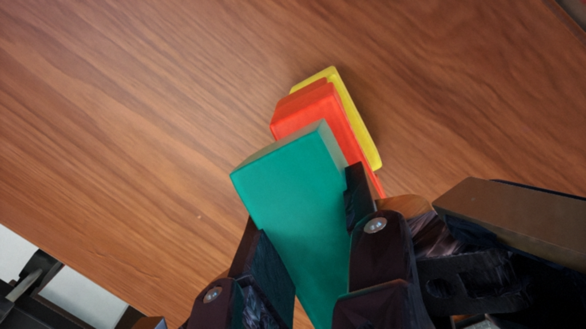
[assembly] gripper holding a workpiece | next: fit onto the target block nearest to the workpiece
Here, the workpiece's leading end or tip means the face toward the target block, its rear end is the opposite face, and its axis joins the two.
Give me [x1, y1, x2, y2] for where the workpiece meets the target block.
[200, 39, 490, 329]
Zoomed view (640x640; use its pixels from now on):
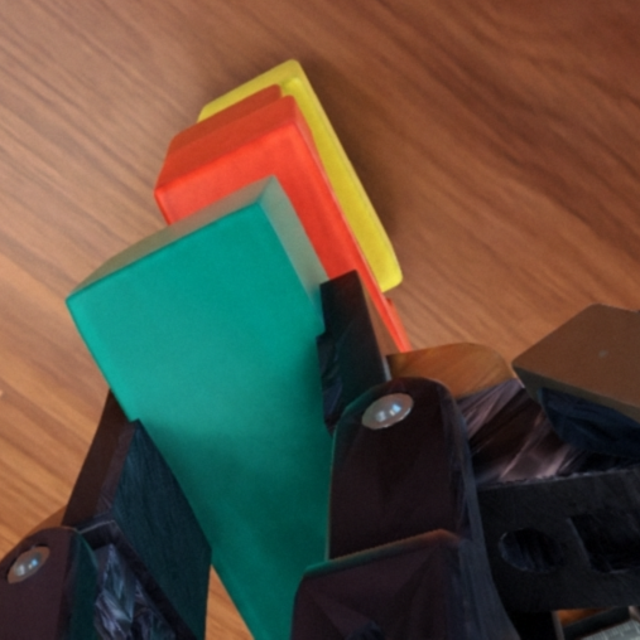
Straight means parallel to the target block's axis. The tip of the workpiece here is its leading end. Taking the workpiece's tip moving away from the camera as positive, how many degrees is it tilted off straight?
8°
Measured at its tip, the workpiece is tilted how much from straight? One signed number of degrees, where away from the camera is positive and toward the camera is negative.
+8°
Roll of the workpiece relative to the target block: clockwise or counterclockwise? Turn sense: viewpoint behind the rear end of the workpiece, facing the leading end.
Counterclockwise
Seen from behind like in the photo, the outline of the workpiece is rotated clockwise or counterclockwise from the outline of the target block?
counterclockwise
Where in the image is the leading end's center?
(279, 375)
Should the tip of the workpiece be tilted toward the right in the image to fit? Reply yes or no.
no
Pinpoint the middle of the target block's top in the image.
(292, 298)
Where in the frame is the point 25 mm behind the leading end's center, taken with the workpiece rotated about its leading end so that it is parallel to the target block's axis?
(281, 464)
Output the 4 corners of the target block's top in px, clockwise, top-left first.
(145, 192), (297, 119), (428, 397), (287, 451)
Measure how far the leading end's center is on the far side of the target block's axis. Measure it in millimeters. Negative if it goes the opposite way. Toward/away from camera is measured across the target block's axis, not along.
3.0
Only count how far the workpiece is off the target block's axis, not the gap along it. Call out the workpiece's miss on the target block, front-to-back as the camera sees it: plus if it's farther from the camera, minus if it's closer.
+3.0 mm
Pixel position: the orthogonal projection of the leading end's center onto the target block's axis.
(295, 358)
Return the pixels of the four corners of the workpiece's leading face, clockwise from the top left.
(114, 252), (274, 170), (441, 496), (283, 558)
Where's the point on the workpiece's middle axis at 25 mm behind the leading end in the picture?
(269, 440)
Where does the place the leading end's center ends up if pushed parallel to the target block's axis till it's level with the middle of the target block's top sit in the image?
(278, 314)
